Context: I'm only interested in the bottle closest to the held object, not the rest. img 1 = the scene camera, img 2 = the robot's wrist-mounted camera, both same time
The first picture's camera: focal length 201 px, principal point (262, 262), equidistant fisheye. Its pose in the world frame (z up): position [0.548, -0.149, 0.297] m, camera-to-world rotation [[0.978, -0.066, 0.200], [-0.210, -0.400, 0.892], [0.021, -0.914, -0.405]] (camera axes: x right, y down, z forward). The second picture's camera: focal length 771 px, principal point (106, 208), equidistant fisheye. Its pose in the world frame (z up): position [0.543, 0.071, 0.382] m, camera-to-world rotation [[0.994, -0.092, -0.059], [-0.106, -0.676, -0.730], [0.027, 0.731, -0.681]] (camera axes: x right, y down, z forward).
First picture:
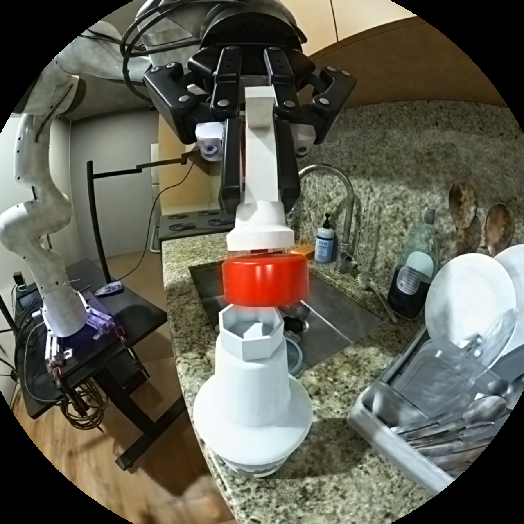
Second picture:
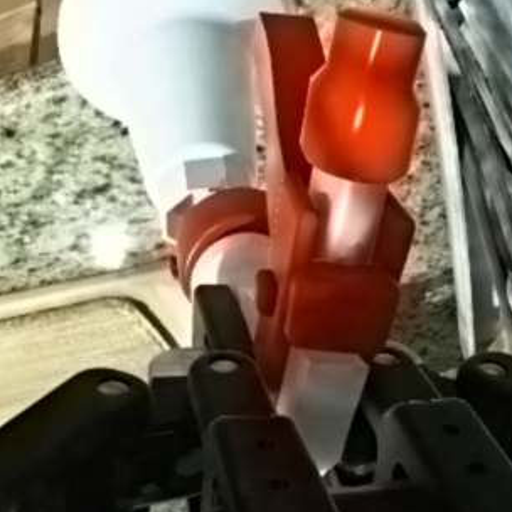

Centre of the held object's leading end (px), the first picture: (266, 294)
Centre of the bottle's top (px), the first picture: (250, 317)
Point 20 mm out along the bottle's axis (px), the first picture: (250, 274)
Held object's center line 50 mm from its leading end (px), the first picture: (259, 169)
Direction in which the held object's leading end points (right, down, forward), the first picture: [0.05, 1.00, 0.08]
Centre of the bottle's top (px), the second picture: (208, 221)
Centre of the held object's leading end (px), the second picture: (238, 243)
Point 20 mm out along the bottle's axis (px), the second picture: (217, 279)
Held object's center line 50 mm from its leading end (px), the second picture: (269, 363)
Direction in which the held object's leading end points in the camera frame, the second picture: [0.01, -0.46, 0.89]
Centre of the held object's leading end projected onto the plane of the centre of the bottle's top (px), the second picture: (232, 215)
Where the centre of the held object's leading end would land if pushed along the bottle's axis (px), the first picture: (265, 313)
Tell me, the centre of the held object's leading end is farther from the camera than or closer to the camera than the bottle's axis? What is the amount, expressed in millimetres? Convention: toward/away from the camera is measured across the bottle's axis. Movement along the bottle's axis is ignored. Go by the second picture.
Closer, 0.5 mm
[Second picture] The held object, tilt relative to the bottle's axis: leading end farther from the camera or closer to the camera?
Farther
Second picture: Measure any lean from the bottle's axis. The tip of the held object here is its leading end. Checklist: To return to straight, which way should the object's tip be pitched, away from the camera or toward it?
The tip should be pitched 19.5° toward the camera.
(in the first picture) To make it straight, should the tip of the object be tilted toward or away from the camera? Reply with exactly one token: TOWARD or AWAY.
AWAY
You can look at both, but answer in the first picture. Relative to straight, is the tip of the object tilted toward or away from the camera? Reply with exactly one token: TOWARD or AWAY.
TOWARD
